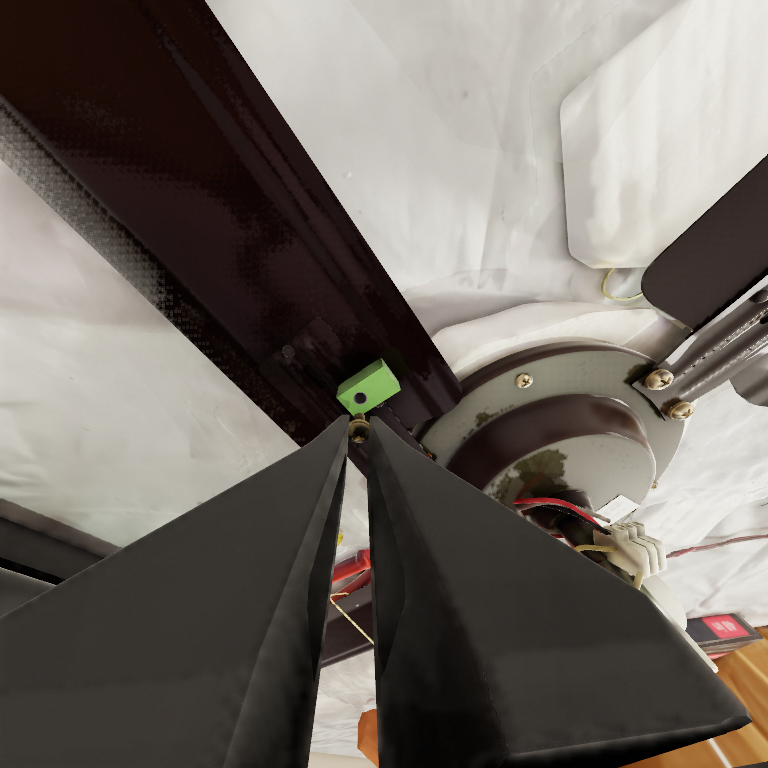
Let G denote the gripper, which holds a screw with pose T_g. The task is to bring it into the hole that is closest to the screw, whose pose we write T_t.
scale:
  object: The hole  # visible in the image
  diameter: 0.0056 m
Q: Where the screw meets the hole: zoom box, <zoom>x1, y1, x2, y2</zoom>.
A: <zoom>310, 360, 410, 460</zoom>
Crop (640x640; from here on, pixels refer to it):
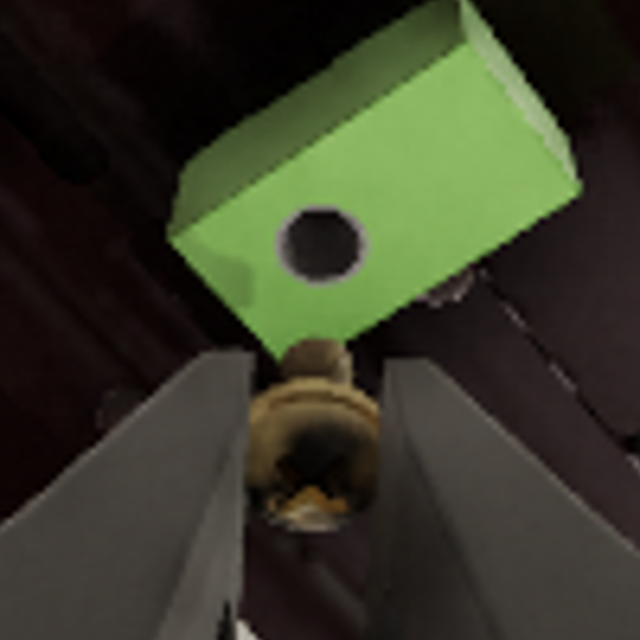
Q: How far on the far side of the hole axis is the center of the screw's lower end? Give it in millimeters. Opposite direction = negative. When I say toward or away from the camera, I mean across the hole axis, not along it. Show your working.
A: Leading end at (316, 362), hole at (321, 246)
Gap along the axis ≈ 6.8 mm
Pushed straight in, it lands at (319, 309)
Its miss has a component of 63.7 px away from the camera
Scale that way ≈ 11.95 px/mm
Offset = 63.7 / 11.95 = 5.3 mm
Answer: 5.3
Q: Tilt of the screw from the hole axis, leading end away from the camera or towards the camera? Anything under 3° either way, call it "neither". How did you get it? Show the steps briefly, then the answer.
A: Leading end at (316, 362)
10 mm back along its center line: (312, 455)
If it were straight, that would be at (312, 452)
The difference has a component of 2.7 px away from the camera
At about 12.96 px/mm, that's 2.7 / 12.96 = 0.2 mm
Its tail end leans asin(0.2 / 10) = 1° that way, so its leading end points towards the camera
Answer: neither
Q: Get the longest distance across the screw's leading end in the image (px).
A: 72 px
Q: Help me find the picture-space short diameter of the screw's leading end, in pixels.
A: 59 px
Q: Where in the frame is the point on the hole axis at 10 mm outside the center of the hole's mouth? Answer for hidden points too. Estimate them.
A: (318, 321)
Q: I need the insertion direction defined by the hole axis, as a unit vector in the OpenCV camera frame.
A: [-0.07, -0.43, 0.90]
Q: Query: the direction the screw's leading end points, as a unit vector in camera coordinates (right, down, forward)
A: [-0.07, -0.45, 0.89]
